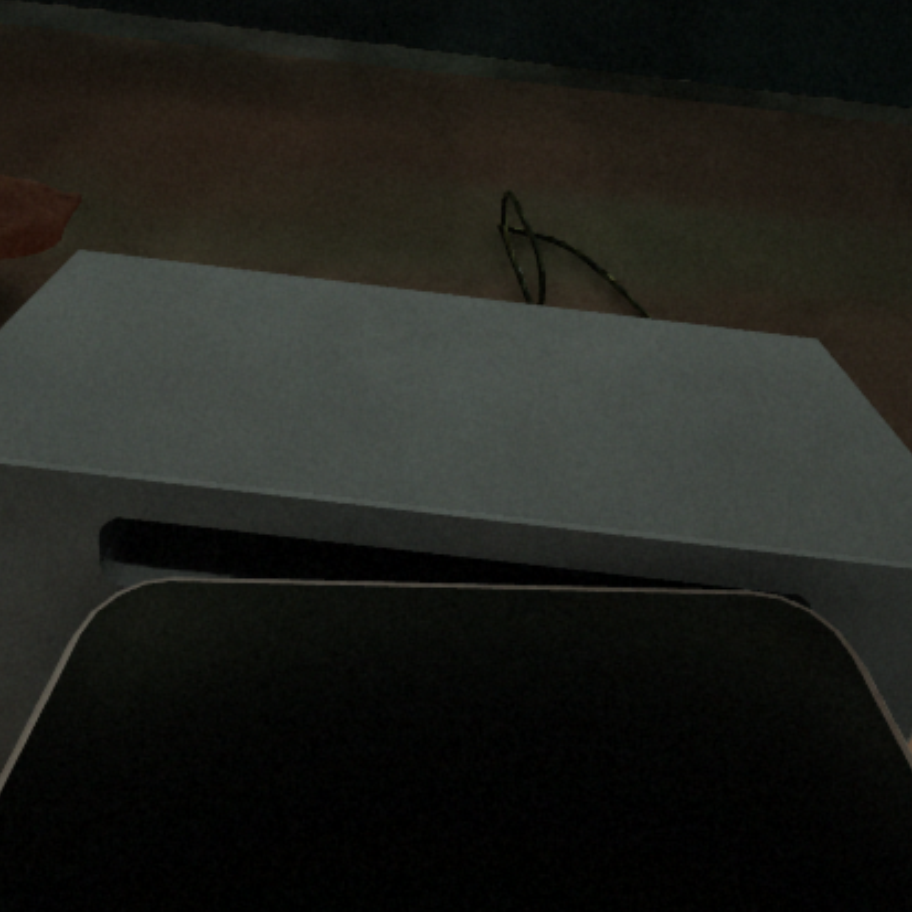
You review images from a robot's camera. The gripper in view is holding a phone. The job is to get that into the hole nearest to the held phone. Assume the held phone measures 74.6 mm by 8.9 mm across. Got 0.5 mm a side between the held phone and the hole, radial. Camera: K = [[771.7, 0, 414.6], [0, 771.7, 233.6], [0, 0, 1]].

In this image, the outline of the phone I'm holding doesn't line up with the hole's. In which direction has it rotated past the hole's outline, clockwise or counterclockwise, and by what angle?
Counterclockwise, 8°.
